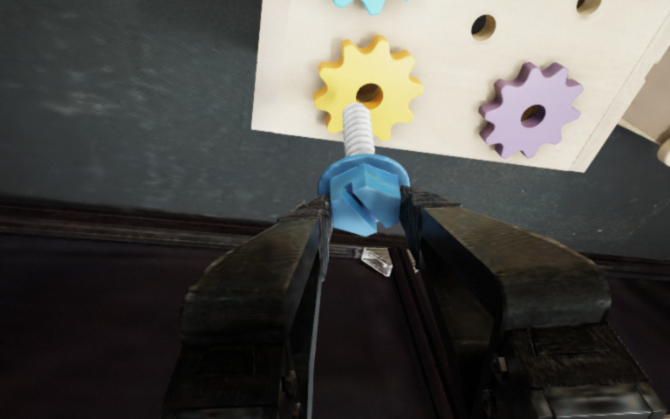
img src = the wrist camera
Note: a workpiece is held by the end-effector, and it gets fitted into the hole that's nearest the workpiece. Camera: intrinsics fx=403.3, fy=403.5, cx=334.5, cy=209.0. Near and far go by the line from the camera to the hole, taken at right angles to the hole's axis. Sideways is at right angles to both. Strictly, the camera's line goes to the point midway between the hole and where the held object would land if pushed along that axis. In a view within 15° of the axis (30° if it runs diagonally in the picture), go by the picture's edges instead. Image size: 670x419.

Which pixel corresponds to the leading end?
x=354, y=112
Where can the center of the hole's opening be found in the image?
x=369, y=96
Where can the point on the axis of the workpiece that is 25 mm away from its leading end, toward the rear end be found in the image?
x=357, y=149
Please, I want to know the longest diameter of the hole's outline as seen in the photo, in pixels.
28
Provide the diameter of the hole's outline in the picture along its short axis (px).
25
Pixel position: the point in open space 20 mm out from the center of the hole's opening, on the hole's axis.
x=377, y=114
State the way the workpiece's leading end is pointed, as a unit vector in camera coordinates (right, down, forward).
[-0.03, -0.76, 0.65]
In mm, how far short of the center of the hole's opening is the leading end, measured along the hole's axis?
17.4 mm
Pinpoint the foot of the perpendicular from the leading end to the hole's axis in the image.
x=376, y=112
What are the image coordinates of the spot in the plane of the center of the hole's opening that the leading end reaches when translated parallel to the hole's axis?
x=348, y=97
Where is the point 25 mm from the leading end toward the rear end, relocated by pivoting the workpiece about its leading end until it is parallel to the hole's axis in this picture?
x=364, y=138
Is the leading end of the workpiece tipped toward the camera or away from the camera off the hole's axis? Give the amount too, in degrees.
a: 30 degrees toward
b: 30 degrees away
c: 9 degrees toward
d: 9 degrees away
c
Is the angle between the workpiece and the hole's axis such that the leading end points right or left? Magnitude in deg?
9 degrees right
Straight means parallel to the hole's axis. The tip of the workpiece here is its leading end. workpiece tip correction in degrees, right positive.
-9
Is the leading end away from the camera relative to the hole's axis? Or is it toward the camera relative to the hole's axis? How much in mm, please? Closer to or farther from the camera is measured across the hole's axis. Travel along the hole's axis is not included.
4.4 mm toward
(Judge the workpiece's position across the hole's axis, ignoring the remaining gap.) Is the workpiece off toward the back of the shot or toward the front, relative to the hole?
Toward the front
